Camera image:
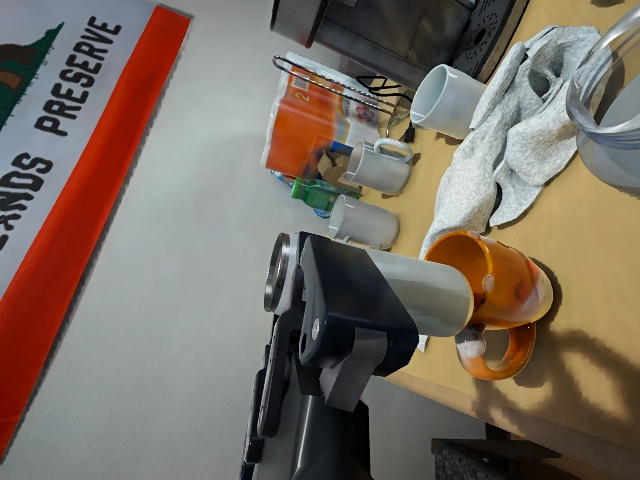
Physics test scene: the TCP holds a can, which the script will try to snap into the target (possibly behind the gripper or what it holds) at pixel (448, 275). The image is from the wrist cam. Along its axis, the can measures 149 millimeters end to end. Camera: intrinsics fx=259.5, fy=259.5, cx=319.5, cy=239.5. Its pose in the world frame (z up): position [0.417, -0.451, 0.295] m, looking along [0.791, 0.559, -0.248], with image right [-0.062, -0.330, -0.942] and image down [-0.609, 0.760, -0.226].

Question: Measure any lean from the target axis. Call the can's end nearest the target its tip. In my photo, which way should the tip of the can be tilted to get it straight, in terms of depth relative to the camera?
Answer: Toward the camera

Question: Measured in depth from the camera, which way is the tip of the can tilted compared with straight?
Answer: Away from the camera

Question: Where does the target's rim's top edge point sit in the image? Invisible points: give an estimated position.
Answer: [456, 233]

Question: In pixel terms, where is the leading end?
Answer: [450, 301]

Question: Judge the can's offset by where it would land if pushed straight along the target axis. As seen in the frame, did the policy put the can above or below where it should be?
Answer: Below

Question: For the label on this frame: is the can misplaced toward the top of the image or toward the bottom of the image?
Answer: Bottom

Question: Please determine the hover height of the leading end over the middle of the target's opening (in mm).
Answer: 11.1

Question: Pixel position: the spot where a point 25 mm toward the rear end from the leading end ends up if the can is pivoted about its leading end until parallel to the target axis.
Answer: [425, 296]

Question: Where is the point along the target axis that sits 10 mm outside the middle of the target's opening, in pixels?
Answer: [439, 273]

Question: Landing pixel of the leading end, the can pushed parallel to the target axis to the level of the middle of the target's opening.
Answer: [461, 303]

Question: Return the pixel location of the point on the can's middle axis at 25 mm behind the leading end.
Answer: [425, 297]

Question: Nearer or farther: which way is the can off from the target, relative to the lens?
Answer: Nearer

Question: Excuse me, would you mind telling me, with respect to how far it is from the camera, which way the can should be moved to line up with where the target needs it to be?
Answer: Farther from the camera

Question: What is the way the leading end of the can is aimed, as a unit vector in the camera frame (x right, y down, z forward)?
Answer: [0.94, 0.20, 0.28]

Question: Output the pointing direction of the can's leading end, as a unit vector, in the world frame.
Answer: [0.04, 0.00, -1.00]

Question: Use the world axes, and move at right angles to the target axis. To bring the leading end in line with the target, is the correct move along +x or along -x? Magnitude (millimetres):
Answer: 28.7 mm +x

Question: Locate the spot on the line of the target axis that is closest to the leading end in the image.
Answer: [438, 273]

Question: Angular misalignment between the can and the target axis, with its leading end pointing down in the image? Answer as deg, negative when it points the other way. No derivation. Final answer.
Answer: -1

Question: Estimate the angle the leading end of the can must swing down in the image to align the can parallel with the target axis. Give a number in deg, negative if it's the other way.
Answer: 1

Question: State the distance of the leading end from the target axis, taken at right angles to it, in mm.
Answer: 29.0
